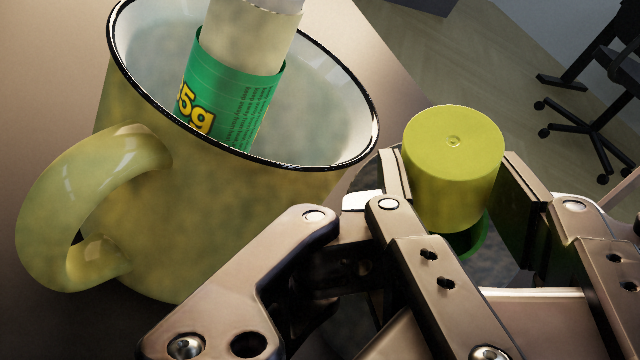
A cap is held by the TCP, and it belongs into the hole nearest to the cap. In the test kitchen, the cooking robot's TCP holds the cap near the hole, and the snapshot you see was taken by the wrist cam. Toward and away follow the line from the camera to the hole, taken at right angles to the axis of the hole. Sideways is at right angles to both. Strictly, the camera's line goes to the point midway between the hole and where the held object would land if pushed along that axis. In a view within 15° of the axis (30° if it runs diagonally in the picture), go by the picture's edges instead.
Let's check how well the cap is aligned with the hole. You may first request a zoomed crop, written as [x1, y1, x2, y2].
[290, 90, 510, 310]
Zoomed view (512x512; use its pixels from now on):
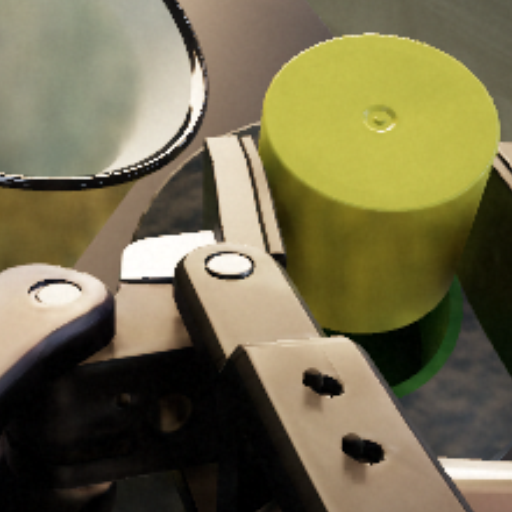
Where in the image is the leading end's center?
[351, 245]
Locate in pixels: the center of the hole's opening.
[339, 291]
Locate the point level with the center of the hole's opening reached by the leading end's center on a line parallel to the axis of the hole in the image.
[338, 277]
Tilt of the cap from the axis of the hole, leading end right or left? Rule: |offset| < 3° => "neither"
Right
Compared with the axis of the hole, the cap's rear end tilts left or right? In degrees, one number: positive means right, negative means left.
-5.7
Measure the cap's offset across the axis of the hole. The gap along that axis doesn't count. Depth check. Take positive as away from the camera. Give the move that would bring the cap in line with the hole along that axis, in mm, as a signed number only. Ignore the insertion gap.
-2
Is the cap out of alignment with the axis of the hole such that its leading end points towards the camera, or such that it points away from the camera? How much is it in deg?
Towards, 4.2°
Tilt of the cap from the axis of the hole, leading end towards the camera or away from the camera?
Towards
